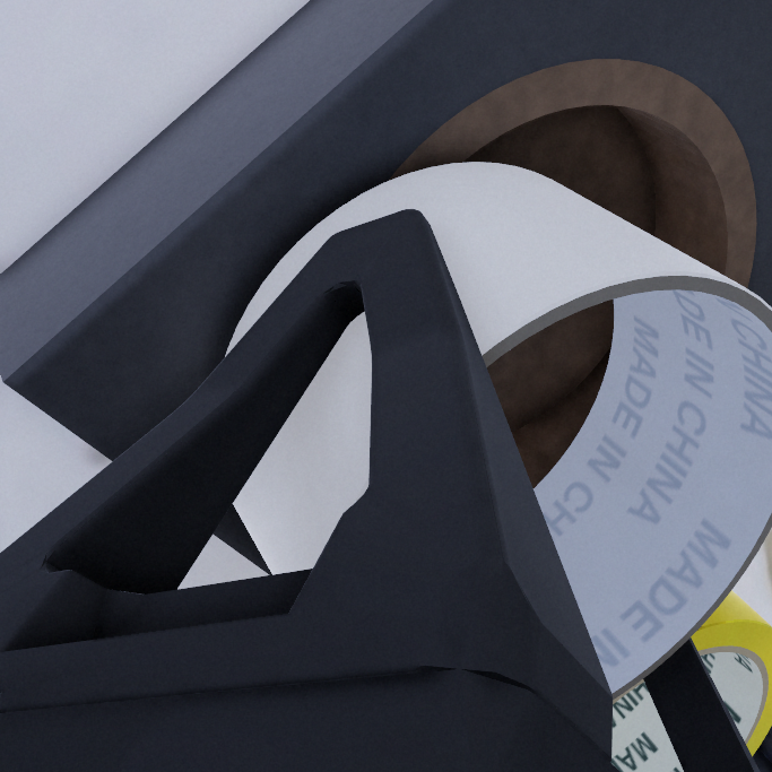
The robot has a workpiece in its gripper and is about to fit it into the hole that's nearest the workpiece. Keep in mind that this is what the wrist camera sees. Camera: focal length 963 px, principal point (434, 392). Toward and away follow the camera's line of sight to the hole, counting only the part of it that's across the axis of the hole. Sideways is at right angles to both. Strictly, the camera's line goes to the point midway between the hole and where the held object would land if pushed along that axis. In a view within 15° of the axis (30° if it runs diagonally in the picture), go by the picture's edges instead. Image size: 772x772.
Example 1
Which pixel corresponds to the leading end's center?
(437, 387)
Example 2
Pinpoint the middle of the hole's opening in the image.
(555, 327)
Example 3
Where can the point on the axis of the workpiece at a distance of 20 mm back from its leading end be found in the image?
(496, 446)
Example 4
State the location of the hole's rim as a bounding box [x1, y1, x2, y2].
[355, 105, 726, 509]
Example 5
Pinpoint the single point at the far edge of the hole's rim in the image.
(650, 422)
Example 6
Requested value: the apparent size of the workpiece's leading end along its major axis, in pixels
465
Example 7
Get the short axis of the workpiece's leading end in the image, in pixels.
347
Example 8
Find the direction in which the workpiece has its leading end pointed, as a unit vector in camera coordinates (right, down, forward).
[-0.47, -0.48, 0.74]
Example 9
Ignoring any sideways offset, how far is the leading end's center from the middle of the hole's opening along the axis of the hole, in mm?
3.0 mm
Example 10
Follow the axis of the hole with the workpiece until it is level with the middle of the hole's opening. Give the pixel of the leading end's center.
(429, 378)
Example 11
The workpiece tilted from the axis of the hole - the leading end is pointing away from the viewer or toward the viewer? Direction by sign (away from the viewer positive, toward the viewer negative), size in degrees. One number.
1
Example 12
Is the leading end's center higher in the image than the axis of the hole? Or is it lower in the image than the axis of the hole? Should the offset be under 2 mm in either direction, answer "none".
lower
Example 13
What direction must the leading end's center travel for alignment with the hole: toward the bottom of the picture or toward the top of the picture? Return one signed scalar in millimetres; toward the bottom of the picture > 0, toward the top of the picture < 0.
-22.2
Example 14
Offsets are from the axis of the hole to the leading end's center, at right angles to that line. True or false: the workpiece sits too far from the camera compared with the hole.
False
